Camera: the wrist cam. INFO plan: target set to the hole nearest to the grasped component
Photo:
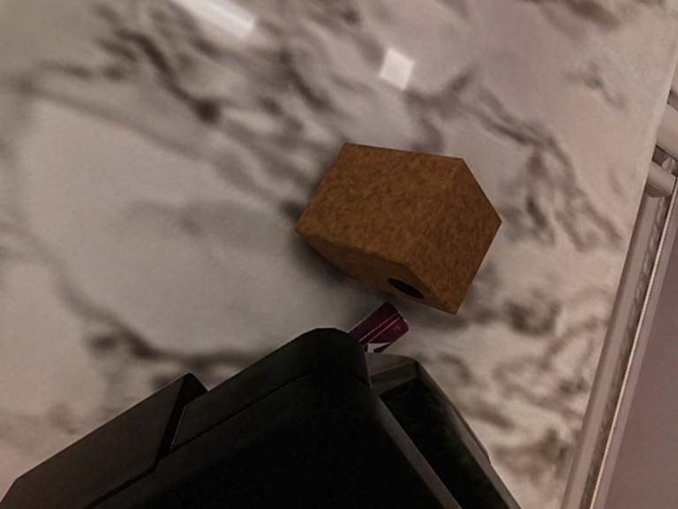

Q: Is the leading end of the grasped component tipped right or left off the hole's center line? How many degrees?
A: Right, 23 degrees

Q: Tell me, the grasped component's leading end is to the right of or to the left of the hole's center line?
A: Right

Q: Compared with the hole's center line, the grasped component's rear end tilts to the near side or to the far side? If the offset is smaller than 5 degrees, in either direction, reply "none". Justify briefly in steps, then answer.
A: If it were straight, the grasped component would be seen about 80° from end-on
It's seen about 81° from end-on
Its rear end leans 81 - 80 = 1° to the far side, so its leading end points to the near side
Final answer: none

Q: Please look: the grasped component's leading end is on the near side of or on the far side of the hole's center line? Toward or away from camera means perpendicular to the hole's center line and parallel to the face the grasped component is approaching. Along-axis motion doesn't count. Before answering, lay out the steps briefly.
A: Leading end at [399, 314], hole at [405, 288]
Gap along the axis ≈ 5.5 mm
Pushed straight in, it lands at [408, 297]
Its miss has a component of 6.7 px to the far side
Scale that way ≈ 0.78 px/mm
Offset = 6.7 / 0.78 = 8.6 mm
Final answer: Far side
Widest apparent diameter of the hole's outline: 41 px
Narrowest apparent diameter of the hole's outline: 9 px
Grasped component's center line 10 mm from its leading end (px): [371, 337]
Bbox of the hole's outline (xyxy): [387, 278, 424, 298]
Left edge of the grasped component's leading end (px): [387, 300]
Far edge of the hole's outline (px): [403, 292]
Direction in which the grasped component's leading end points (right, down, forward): [0.79, -0.60, 0.14]
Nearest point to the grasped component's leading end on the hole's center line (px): [396, 306]
